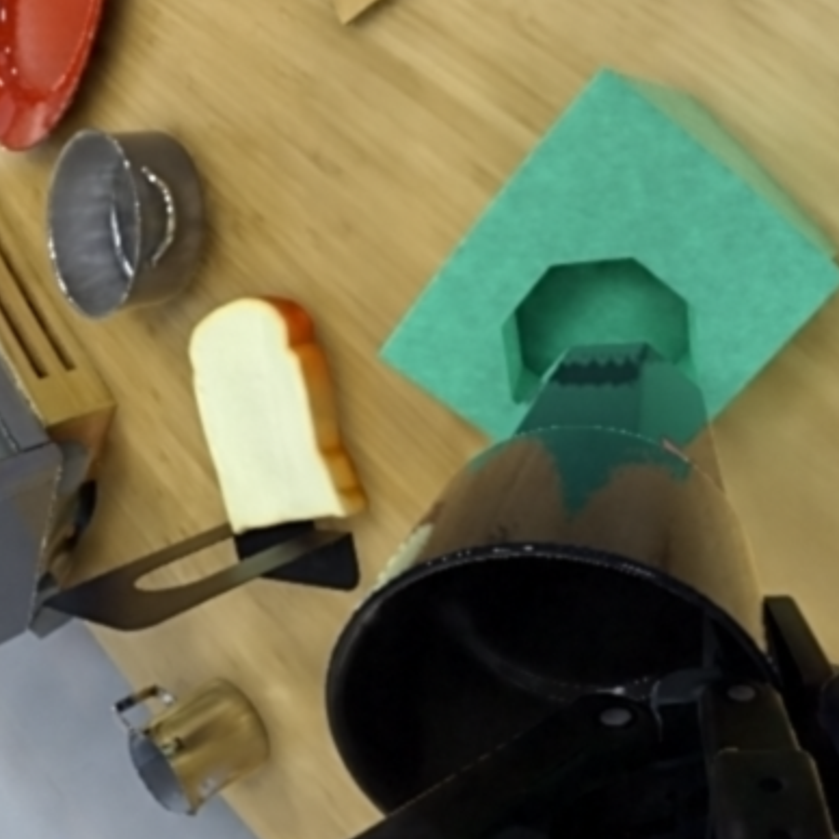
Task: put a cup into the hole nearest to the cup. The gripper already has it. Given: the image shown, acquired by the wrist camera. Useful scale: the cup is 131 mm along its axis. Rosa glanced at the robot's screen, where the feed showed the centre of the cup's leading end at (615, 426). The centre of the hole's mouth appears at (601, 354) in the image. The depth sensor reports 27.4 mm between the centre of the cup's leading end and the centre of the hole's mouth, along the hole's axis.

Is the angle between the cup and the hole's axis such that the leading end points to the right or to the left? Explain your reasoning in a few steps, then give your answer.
Leading end at (615, 426)
50 mm back along its center line: (599, 510)
If it were straight, that would be at (617, 507)
The difference has a component of 18.0 px to the left
At about 4.23 px/mm, that's 18.0 / 4.23 = 4.3 mm
Its tail end leans asin(4.3 / 50) = 5° that way, so its leading end points to the right
=> right

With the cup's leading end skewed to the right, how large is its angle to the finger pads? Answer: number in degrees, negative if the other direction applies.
6

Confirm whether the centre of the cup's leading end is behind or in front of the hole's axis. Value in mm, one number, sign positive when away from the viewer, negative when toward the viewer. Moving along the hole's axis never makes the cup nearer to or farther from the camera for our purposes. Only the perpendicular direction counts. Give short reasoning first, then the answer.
Leading end at (615, 426), hole at (601, 354)
Gap along the axis ≈ 27.4 mm
Pushed straight in, it lands at (614, 394)
Its miss has a component of 39.7 px away from the viewer
Scale that way ≈ 3.01 px/mm
Offset = 39.7 / 3.01 = 13.2 mm
=> 13.2

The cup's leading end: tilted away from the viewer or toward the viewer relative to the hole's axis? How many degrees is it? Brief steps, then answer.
Leading end at (615, 426)
50 mm back along its center line: (599, 510)
If it were straight, that would be at (617, 507)
The difference has a component of 3.5 px away from the viewer
At about 3.75 px/mm, that's 3.5 / 3.75 = 0.9 mm
Its tail end leans asin(0.9 / 50) = 1° that way, so its leading end points toward the viewer
=> toward, 1°

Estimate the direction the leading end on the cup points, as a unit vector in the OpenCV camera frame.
[0.09, -0.52, 0.85]

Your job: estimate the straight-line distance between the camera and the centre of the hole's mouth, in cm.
27.4 cm
